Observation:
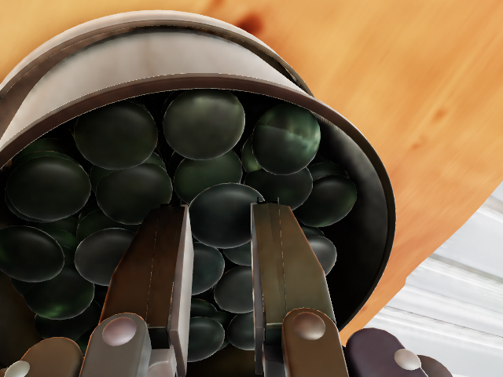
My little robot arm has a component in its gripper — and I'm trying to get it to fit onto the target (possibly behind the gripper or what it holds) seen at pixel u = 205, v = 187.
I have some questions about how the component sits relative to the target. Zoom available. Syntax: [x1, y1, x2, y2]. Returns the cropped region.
[130, 140, 280, 290]
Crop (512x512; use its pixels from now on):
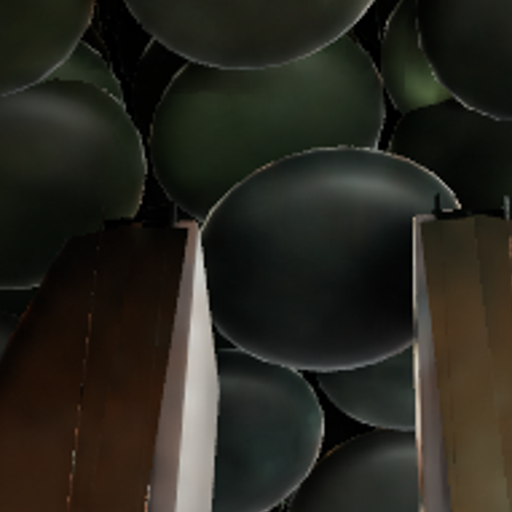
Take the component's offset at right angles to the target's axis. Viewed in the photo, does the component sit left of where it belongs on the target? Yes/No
No
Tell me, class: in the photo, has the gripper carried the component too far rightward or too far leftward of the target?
It has carried it too far rightward.
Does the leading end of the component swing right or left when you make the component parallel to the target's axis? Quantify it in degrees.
5.9° left
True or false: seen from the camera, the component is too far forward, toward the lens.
True
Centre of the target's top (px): (259, 162)
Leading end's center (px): (330, 245)
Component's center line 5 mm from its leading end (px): (338, 290)
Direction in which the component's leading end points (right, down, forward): [-0.15, -0.62, 0.77]
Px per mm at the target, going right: 12.0
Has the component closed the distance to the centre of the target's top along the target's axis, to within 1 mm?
No
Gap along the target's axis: 15.6 mm
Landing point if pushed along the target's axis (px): (289, 127)
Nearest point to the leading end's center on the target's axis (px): (298, 282)
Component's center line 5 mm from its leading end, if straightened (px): (345, 288)
